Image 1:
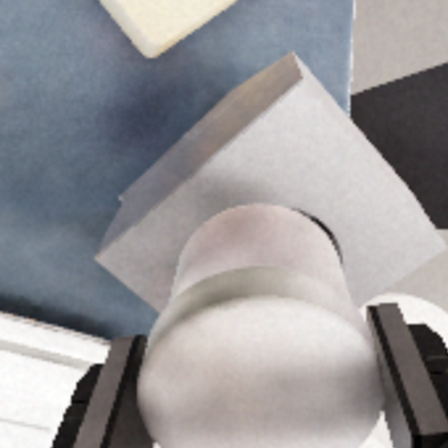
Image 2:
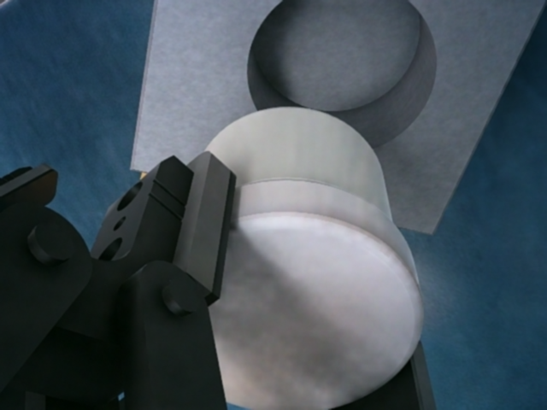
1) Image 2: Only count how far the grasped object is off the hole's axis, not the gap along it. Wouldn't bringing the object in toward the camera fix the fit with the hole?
Yes
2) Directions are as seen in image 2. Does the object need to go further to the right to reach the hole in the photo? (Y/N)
Y
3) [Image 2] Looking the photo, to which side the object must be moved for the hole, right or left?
Right
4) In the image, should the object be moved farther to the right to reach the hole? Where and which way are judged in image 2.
Yes
